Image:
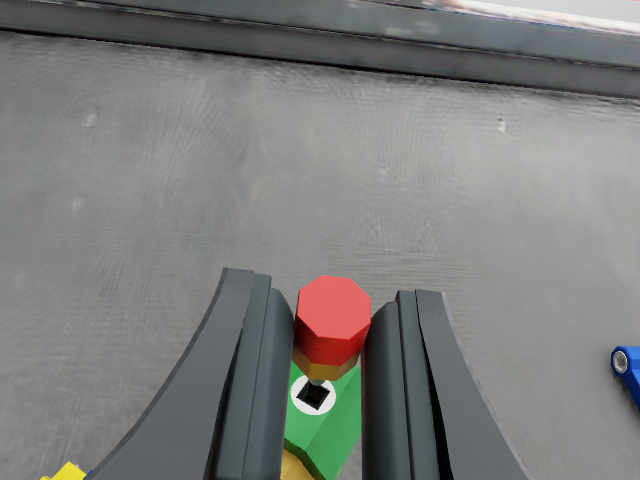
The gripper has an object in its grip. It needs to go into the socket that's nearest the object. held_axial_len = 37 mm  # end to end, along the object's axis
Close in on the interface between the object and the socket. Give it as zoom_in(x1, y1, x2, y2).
zoom_in(220, 290, 390, 460)
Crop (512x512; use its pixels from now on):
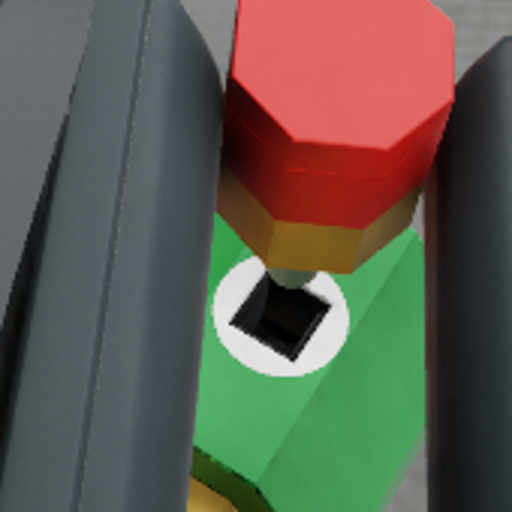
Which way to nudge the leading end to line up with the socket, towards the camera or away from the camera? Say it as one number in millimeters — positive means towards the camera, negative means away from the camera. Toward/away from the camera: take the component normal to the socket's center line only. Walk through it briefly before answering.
Leading end at (290, 270), socket at (281, 313)
Gap along the axis ≈ 11.9 mm
Pushed straight in, it lands at (273, 339)
Its miss has a component of 27.3 px towards the camera
Scale that way ≈ 9.4 px/mm
Offset = 27.3 / 9.4 = 2.9 mm
Answer: -2.9
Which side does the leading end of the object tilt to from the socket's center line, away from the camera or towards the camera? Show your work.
Leading end at (290, 270)
30 mm back along its center line: (332, 97)
If it were straight, that would be at (342, 58)
The difference has a component of 38.3 px towards the camera
At about 10.23 px/mm, that's 38.3 / 10.23 = 3.7 mm
Its top leans asin(3.7 / 30) = 7° that way, so its leading end points away from the camera
Answer: away
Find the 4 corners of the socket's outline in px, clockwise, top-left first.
(269, 270), (328, 305), (293, 358), (233, 321)
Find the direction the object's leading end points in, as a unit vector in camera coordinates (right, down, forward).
[-0.11, 0.63, 0.77]
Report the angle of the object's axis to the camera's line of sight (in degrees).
26°
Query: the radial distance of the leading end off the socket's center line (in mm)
2.9 mm
